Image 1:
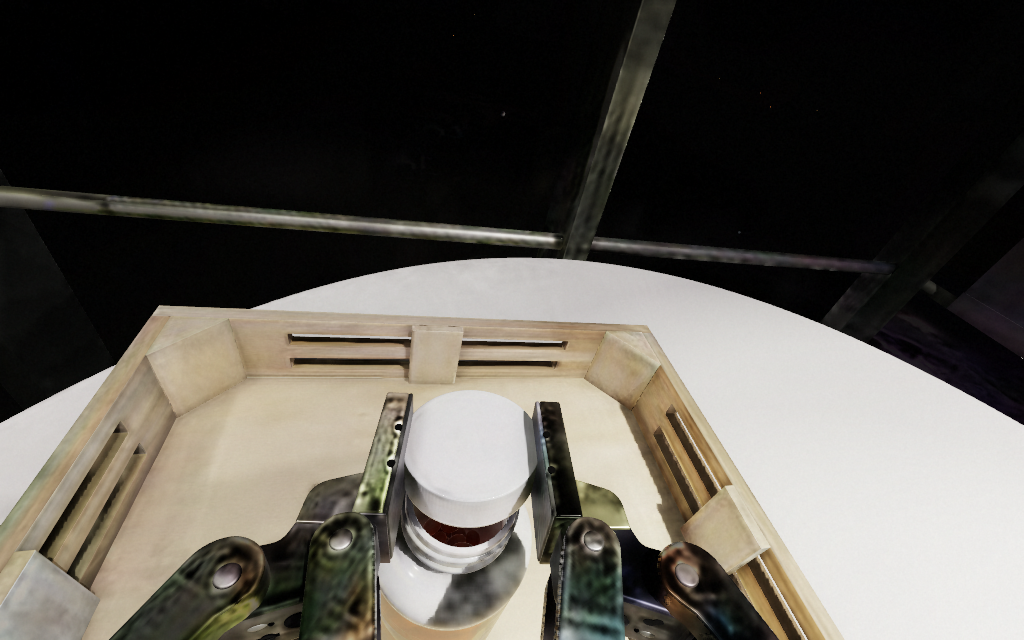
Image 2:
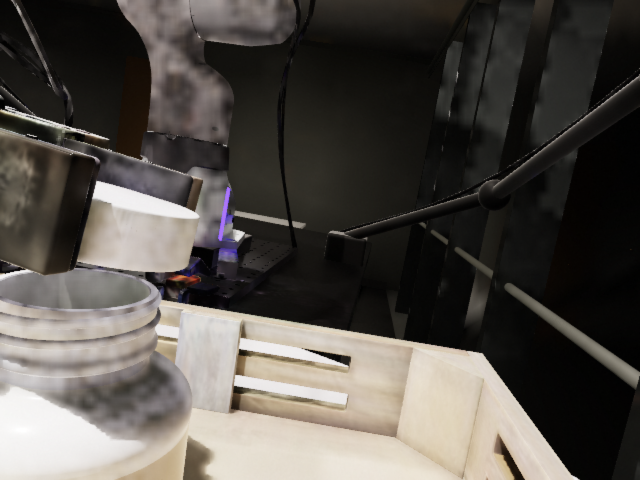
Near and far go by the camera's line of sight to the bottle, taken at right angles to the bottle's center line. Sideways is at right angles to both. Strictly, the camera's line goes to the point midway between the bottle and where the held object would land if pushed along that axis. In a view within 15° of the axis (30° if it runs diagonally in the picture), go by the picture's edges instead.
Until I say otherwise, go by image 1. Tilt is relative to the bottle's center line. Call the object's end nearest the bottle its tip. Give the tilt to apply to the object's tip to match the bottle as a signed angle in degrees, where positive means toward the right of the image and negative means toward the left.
-6°

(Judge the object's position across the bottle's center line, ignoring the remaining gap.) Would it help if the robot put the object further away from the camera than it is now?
No

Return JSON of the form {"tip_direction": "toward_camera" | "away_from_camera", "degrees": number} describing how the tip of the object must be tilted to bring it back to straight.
{"tip_direction": "away_from_camera", "degrees": 6}

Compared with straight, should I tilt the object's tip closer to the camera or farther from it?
Farther from the camera.

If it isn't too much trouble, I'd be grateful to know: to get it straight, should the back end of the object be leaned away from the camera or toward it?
Toward
